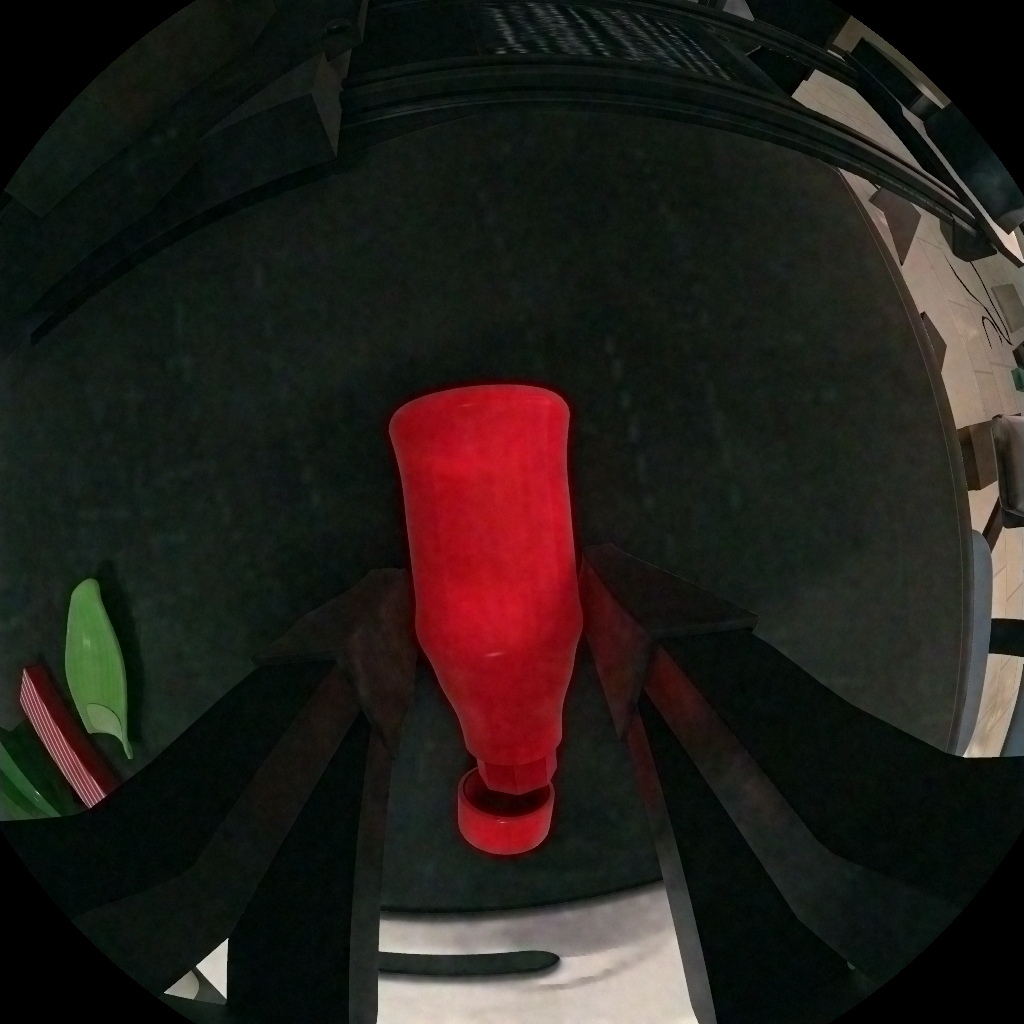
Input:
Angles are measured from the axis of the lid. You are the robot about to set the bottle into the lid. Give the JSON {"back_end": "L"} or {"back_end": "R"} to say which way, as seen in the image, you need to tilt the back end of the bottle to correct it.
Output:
{"back_end": "R"}

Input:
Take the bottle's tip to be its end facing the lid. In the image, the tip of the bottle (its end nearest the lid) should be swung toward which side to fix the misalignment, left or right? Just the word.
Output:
left

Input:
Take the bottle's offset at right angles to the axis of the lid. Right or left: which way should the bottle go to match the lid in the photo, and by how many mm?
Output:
Left, 2.1 mm

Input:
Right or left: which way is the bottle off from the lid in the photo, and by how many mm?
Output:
Right, 2.1 mm

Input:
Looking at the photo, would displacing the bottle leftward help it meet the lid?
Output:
Yes
